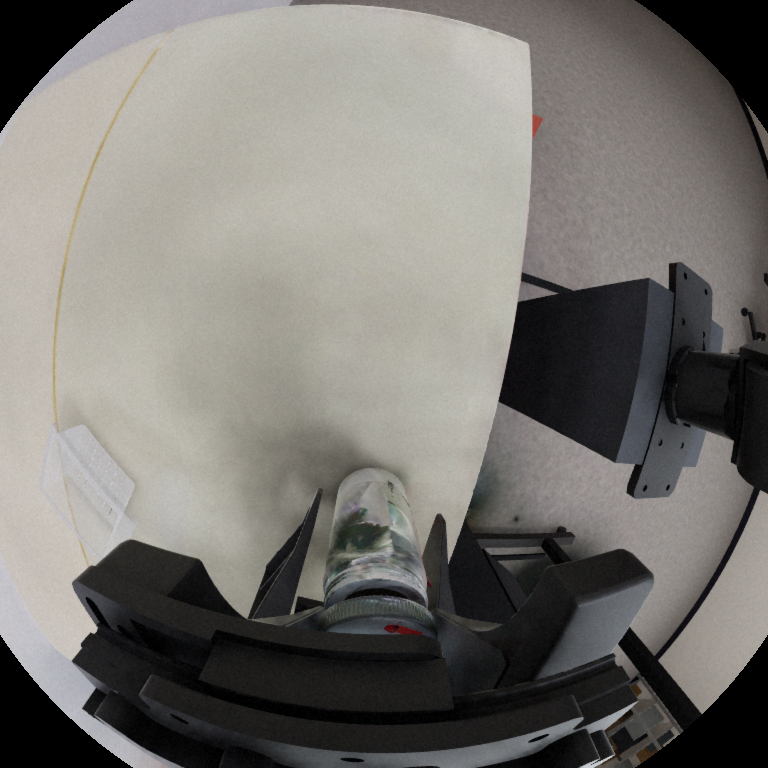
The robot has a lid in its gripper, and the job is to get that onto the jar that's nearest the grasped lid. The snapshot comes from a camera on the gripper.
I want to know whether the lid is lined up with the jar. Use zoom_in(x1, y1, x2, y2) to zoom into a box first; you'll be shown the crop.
zoom_in(280, 540, 460, 720)
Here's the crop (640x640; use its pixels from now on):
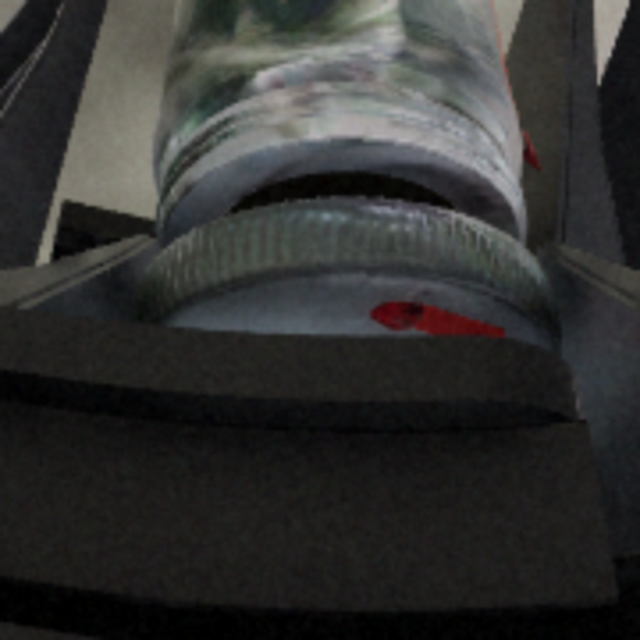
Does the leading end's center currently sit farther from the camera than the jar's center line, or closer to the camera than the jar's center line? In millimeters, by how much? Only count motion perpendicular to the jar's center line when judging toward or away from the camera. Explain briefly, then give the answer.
Leading end at (343,319), jar at (341,258)
Gap along the axis ≈ 3.0 mm
Pushed straight on, it lands at (342,302)
Its miss has a component of 43.9 px farther from the camera
Scale that way ≈ 4.61 px/mm
Offset = 43.9 / 4.61 = 9.5 mm
Final answer: Farther, 9.5 mm
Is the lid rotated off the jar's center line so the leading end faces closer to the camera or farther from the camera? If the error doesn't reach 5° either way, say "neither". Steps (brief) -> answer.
If it were straight, the lid would be seen about 53° from end-on
It's seen about 55° from end-on
Its back end leans 55 - 53 = 2° farther from the camera, so its leading end points closer to the camera
Final answer: neither
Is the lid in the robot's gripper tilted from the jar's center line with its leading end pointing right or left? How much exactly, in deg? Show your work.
Leading end at (343,319)
10 mm back along its center line: (345,380)
If it were straight, that would be at (346,379)
The difference has a component of 0.5 px left
At about 8.43 px/mm, that's 0.5 / 8.43 = 0.1 mm
Its back end leans asin(0.1 / 10) = 1° that way, so its leading end points right
Final answer: Right, 1°
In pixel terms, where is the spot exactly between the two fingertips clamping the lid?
(339,269)
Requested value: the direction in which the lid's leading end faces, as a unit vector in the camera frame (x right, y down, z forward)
[-0.05, -0.18, 0.98]
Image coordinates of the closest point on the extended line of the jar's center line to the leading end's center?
(342,276)
